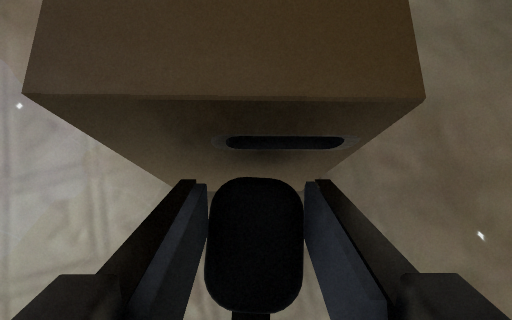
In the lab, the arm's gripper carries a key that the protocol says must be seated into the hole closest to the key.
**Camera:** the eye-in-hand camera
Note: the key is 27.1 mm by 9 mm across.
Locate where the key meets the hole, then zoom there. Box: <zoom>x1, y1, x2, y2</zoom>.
<zoom>130, 30, 420, 320</zoom>
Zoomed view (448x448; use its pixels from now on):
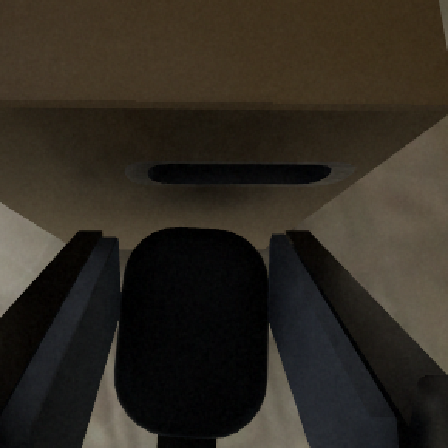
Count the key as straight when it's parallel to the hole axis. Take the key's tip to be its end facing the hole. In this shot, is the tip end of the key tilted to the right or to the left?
It's tilted to the right.
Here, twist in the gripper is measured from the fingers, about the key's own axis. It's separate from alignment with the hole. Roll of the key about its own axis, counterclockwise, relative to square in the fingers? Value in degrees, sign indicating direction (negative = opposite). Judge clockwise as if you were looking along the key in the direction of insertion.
+1
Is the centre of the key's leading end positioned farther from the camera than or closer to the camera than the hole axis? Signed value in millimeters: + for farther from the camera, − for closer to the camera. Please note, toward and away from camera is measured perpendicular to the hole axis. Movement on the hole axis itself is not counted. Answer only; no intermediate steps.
+17.6
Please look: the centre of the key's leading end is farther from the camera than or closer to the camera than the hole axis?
Farther
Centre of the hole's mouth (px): (238, 174)
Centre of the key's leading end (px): (199, 228)
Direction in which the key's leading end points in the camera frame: [0.06, -0.97, 0.24]
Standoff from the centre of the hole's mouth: 4.9 mm
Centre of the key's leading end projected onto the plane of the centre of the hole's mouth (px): (198, 204)
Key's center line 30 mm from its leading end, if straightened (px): (201, 398)
